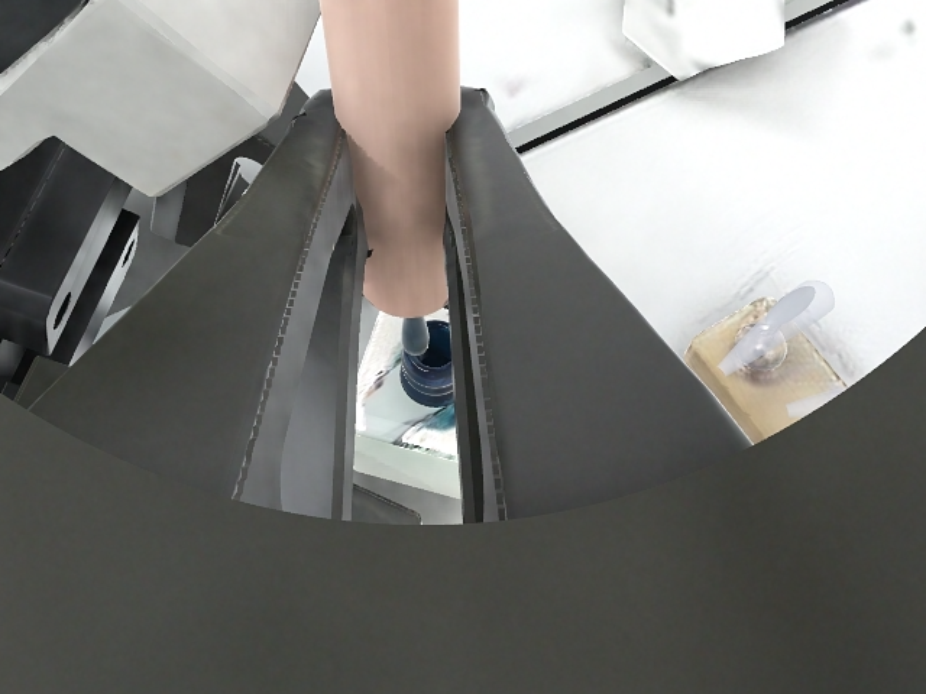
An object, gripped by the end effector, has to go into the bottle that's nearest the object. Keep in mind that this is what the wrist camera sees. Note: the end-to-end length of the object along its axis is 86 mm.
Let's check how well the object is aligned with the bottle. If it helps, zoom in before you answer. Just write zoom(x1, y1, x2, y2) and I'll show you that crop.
zoom(340, 270, 520, 450)
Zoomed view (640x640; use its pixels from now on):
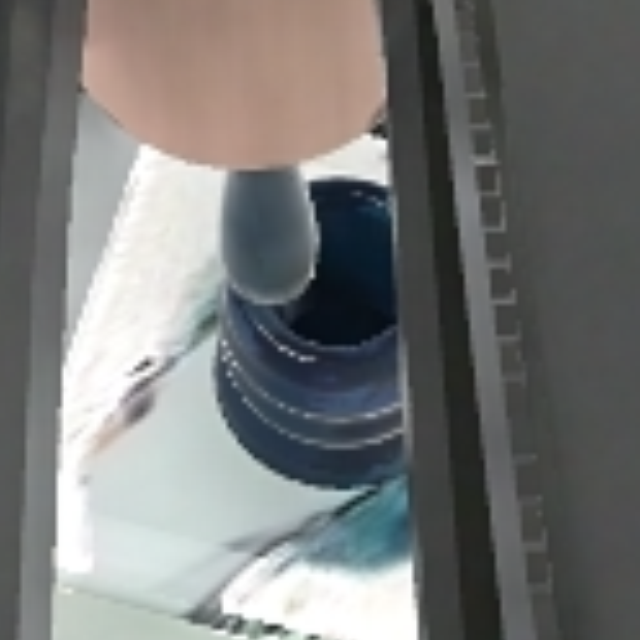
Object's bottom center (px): (270, 273)
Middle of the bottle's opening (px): (339, 271)
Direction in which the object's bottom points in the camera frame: [-0.01, 0.44, 0.90]
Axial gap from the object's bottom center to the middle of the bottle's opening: 4.1 mm
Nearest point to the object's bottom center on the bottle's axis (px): (337, 236)
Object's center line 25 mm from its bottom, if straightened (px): (250, 24)
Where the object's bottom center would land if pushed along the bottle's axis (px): (272, 308)
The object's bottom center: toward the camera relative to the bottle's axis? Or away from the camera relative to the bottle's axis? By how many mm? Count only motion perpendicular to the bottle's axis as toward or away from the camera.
Toward, 1.8 mm
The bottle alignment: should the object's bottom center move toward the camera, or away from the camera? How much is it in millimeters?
Away, 1.8 mm
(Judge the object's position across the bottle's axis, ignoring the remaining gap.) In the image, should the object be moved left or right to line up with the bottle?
Right
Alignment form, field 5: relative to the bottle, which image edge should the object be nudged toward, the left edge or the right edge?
Right edge
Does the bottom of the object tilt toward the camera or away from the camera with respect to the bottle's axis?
Toward
